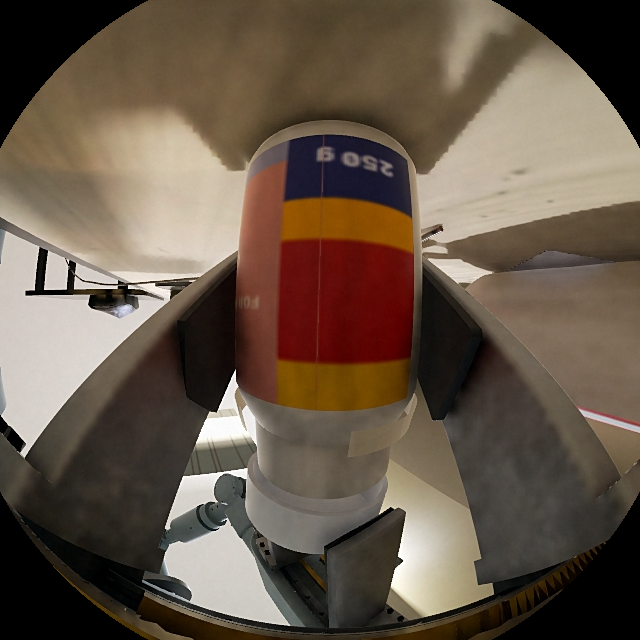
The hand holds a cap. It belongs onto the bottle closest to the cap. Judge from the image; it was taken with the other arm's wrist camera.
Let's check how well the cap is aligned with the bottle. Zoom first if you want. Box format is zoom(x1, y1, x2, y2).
zoom(210, 330, 470, 590)
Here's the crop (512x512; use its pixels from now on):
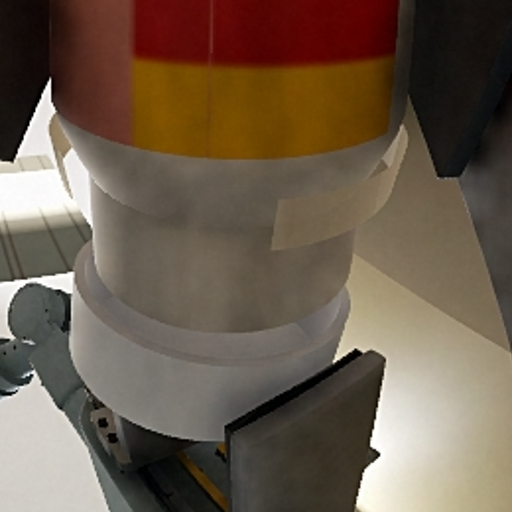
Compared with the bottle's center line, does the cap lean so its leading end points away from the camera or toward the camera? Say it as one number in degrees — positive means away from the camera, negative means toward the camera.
+5
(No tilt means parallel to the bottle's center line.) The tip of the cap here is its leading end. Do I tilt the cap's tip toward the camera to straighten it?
Yes.
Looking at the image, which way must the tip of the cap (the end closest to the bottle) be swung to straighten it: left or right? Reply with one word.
left
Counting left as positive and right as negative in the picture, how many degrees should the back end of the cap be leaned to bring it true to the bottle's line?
-7°
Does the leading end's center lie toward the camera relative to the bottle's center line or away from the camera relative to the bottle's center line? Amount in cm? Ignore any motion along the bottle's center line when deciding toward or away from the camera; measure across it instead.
0.07 cm away
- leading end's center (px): [213, 277]
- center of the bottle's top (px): [223, 250]
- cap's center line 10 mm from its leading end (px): [206, 317]
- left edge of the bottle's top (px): [96, 241]
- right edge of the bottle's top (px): [349, 248]
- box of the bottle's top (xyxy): [93, 196, 351, 333]
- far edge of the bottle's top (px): [224, 195]
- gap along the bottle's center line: 0.70 cm
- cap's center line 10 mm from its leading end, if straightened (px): [212, 315]
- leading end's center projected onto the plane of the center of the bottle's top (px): [215, 248]
